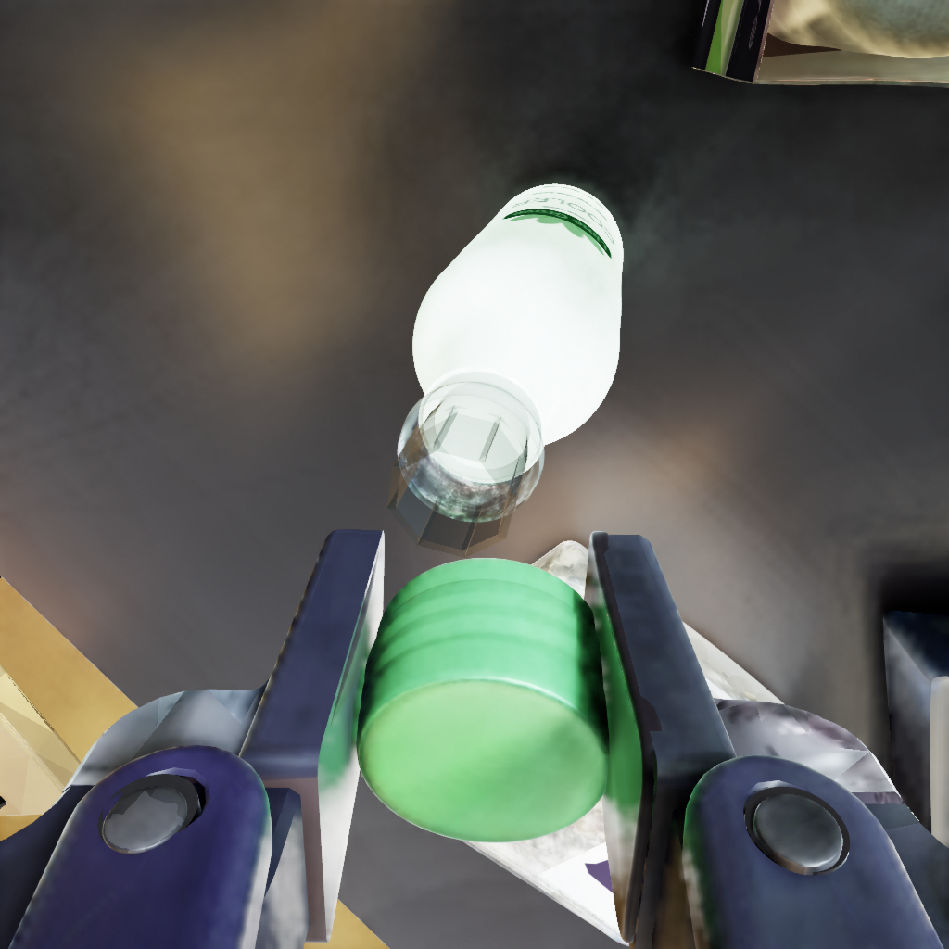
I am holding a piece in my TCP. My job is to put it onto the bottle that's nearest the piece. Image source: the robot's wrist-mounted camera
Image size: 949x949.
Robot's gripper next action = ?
Swing the piece's rear end 7 degrees left and 2 degrees farther from the camera, pivoting on its leading end. Shift the piece 11 mm left and 5 mm farther from the camera. Then guide it straight on.
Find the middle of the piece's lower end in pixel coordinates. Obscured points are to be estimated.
x=490, y=640
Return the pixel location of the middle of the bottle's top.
x=450, y=502
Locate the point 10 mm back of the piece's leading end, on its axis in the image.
x=486, y=708
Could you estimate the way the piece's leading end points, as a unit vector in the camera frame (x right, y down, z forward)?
[0.06, -0.50, 0.86]
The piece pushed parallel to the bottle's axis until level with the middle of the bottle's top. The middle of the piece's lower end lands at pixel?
x=527, y=498
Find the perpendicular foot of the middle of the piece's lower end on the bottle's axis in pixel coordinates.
x=391, y=642
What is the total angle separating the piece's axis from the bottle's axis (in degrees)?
7
